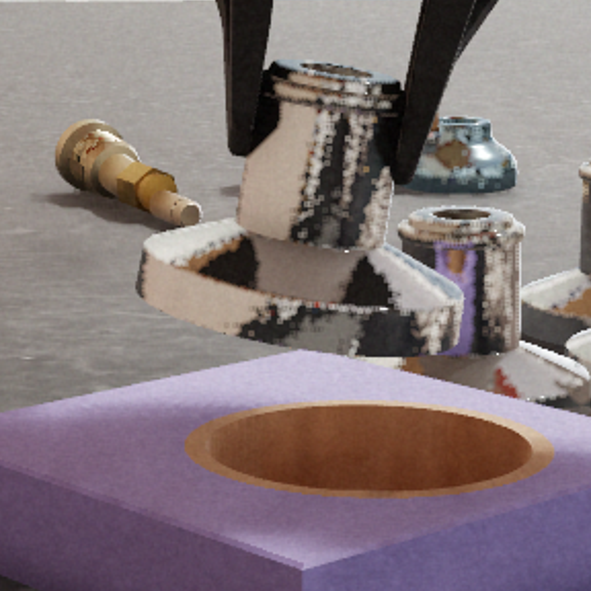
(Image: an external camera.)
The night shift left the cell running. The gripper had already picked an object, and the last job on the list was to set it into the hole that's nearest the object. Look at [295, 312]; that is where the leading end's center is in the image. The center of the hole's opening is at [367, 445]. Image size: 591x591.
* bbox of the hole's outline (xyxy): [206, 404, 532, 491]
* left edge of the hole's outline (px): [205, 442]
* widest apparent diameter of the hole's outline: 326 px
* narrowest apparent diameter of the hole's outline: 87 px
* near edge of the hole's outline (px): [370, 491]
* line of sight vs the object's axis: 78°
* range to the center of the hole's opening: 44.1 cm
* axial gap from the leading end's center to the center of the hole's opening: 24.9 mm
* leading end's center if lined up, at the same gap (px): [368, 307]
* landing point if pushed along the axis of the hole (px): [295, 450]

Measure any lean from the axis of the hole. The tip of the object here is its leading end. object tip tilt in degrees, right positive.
-9

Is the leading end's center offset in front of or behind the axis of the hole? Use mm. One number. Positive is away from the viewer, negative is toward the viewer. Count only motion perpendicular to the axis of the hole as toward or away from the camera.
-4.4
